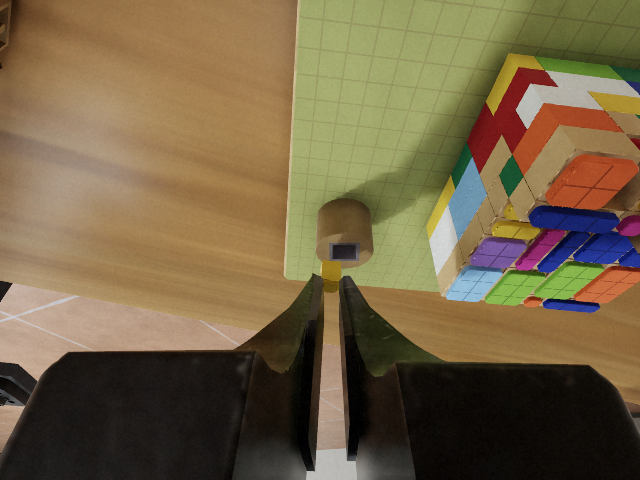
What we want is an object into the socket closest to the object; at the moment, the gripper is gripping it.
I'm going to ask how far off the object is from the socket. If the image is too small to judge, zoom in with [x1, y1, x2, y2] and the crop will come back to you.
[290, 230, 390, 330]
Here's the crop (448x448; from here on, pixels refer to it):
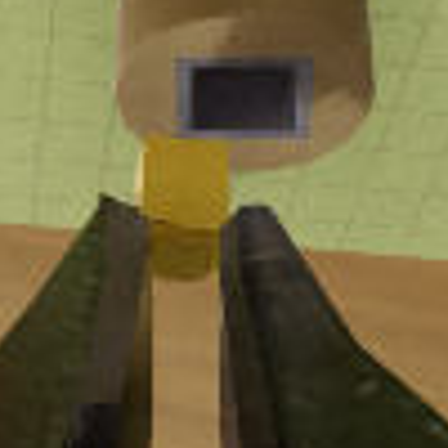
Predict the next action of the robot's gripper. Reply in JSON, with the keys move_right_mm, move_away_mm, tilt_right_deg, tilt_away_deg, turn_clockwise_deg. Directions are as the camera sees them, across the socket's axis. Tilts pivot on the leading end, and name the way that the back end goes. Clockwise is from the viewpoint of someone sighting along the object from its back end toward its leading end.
{"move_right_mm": 6.0, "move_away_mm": -2.0, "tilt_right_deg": 0, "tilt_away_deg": 1, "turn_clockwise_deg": -9}
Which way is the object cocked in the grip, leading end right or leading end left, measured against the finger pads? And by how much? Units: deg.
0°
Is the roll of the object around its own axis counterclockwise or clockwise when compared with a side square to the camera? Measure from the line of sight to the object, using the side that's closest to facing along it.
Clockwise
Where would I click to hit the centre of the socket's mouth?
[244, 99]
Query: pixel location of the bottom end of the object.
[180, 163]
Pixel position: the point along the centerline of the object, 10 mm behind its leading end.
[179, 252]
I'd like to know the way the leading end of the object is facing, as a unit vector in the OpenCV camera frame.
[0.02, -0.76, 0.65]
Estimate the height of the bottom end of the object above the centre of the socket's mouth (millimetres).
6.1 mm
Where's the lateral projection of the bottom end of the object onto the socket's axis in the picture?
[244, 150]
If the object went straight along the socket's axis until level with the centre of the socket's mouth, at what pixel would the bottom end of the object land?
[181, 111]
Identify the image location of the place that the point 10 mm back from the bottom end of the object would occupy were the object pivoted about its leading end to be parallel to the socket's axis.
[178, 254]
